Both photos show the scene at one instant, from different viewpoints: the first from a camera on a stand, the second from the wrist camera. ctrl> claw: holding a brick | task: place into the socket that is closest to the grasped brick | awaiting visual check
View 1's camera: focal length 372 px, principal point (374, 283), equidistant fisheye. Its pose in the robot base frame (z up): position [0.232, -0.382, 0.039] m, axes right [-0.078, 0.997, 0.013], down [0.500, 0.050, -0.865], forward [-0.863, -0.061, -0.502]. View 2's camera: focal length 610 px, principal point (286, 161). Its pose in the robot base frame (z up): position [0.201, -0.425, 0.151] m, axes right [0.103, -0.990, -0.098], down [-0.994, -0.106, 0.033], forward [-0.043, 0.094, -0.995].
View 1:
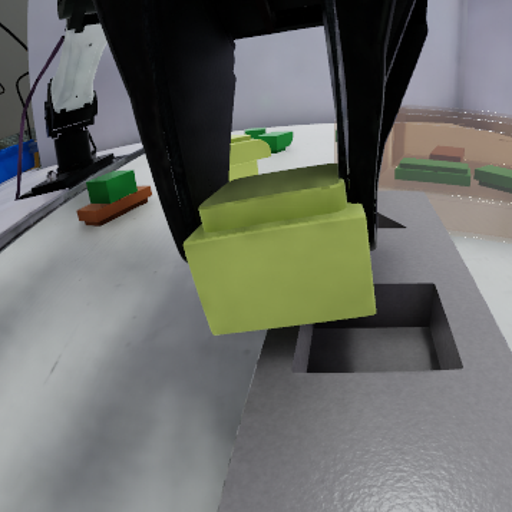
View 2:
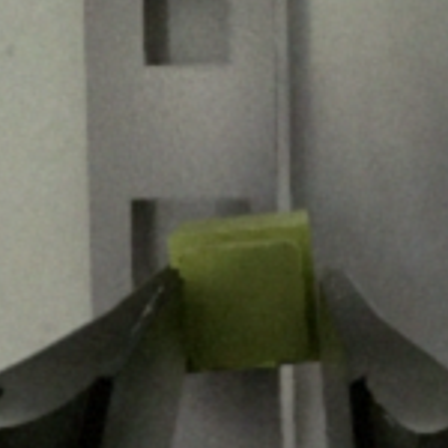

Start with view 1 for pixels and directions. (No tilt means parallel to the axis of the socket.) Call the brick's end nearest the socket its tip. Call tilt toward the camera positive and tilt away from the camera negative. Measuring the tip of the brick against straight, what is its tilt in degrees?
+3.1°
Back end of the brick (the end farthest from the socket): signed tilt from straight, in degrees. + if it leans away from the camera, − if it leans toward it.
3.1°
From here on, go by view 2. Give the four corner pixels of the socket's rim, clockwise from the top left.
(129, 198), (250, 197), (252, 320), (132, 318)
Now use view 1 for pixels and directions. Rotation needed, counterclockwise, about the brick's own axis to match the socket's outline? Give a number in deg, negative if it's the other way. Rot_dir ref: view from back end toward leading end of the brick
-4.0
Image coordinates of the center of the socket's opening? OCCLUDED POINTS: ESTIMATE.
(374, 320)
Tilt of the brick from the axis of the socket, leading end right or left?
Right
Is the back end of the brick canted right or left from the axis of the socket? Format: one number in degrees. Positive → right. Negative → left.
-5.8
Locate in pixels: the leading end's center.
(297, 286)
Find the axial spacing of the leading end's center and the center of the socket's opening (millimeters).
7 mm
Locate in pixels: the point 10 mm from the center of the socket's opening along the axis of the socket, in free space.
(375, 281)
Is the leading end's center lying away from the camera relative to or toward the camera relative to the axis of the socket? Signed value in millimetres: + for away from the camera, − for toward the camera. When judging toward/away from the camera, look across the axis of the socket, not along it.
5
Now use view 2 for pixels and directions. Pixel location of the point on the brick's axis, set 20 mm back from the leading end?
(244, 301)
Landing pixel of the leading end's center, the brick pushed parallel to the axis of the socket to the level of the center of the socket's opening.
(253, 271)
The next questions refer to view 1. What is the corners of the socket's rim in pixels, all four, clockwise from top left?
(308, 284), (434, 283), (464, 368), (290, 372)
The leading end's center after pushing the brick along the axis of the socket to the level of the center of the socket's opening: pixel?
(300, 313)
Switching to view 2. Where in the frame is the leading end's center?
(249, 277)
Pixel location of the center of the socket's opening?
(190, 259)
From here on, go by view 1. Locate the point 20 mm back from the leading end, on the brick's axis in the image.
(279, 199)
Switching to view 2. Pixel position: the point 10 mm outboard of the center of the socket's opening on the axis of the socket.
(180, 266)
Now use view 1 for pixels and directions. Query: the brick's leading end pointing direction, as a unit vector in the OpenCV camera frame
[0.09, 0.88, 0.46]
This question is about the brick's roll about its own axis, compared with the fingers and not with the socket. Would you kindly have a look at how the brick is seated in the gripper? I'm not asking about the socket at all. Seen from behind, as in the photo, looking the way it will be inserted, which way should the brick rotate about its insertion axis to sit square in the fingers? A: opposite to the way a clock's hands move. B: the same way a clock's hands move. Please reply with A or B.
B
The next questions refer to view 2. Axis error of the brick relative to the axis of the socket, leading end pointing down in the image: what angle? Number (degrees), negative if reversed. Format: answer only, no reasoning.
-2.6
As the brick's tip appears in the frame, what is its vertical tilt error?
Tip tilted up
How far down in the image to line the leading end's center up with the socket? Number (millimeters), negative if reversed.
-3
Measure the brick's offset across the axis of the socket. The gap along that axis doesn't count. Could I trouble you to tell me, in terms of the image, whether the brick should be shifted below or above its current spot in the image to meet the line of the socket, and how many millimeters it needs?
Above, 3 mm
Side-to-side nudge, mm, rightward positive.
-17 mm
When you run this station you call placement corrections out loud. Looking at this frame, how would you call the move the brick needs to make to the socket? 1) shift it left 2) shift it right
1
